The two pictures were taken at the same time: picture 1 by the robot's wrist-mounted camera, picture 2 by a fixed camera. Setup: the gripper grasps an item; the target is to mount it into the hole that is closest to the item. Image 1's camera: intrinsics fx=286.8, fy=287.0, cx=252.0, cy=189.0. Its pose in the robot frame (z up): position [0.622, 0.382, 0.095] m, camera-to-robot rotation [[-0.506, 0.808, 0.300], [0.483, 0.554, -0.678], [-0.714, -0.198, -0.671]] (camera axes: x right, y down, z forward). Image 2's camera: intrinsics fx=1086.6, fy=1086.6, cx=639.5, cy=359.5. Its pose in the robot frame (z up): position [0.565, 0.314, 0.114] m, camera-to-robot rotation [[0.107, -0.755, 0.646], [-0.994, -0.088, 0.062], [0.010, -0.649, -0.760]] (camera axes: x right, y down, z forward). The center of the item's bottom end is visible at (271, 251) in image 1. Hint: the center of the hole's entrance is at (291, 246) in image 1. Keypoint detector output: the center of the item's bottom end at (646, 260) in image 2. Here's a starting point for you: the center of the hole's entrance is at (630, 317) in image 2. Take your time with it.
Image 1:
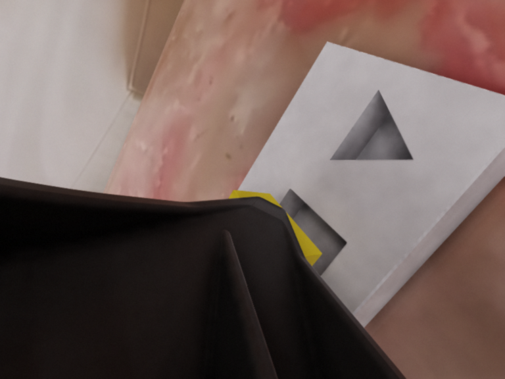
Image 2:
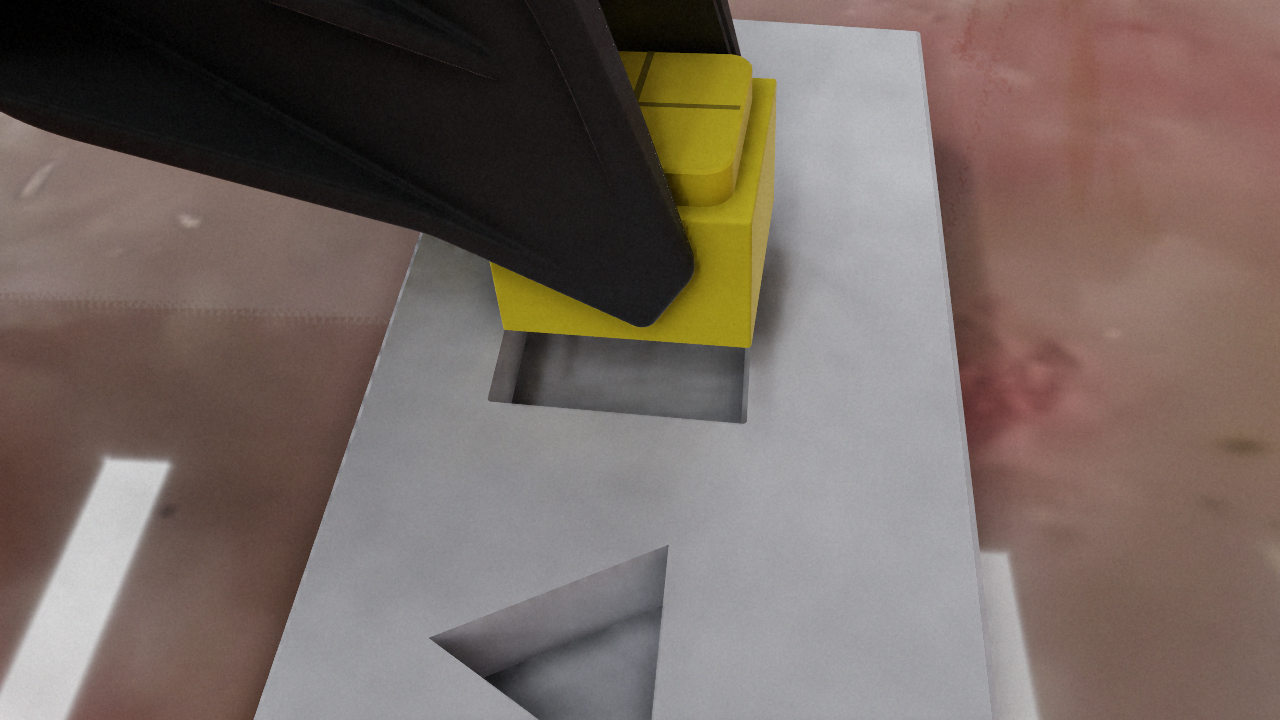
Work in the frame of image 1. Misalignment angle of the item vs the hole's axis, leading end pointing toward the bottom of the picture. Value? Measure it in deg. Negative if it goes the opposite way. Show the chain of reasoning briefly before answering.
Leading end at (271, 251)
10 mm back along its center line: (253, 253)
If it were straight, that would be at (253, 249)
The difference has a component of 3.5 px toward the bottom of the picture
At about 2.83 px/mm, that's 3.5 / 2.83 = 1.2 mm
Its rear end leans asin(1.2 / 10) = 7° that way, so its leading end points toward the top of the picture
Final answer: -7
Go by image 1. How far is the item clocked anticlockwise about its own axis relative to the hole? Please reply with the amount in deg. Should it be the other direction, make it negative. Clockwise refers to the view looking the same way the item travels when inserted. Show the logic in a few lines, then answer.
Across its leading end, its midline runs from (250, 222) to (296, 284)
Matched to the hole, that would run from (249, 224) to (298, 282)
So it's rolled about 4° clockwise
Final answer: -4
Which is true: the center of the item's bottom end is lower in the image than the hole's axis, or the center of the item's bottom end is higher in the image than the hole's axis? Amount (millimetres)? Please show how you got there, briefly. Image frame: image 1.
Leading end at (271, 251), hole at (291, 246)
Gap along the axis ≈ 6.5 mm
Pushed straight in, it lands at (282, 251)
Its miss has a component of 6.7 px toward the bottom of the picture
Scale that way ≈ 2.57 px/mm
Offset = 6.7 / 2.57 = 2.6 mm
Final answer: 2.6 mm lower
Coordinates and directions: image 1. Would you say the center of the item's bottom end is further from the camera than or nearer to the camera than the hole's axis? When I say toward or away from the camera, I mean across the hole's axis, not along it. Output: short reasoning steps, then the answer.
Image 1: leading end at (271, 251), hole at (291, 246)
Image 2: leading end at (646, 260), hole at (630, 317)
Let g be the gap along the axis, d the offset away from image 1's camera, and s the offset downward in image 1
s ≈ 2.6 mm
In image 1 it looks 7.3 mm out along the axis: 0.62 g + 0.78 d - 0.01 s = 7.3
In image 2 it looks 2.2 mm across the axis (right is positive): 0.84 d - 0.54 s = 2.2
Solving: g = 6.4 mm, d = 4.3 mm
Final answer: Further
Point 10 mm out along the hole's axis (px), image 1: (274, 244)
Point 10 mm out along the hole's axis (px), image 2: (630, 265)
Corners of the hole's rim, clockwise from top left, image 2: (530, 225), (755, 243), (746, 424), (486, 401)
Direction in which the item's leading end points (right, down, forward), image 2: [0.07, 0.72, 0.69]
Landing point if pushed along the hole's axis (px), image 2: (645, 293)
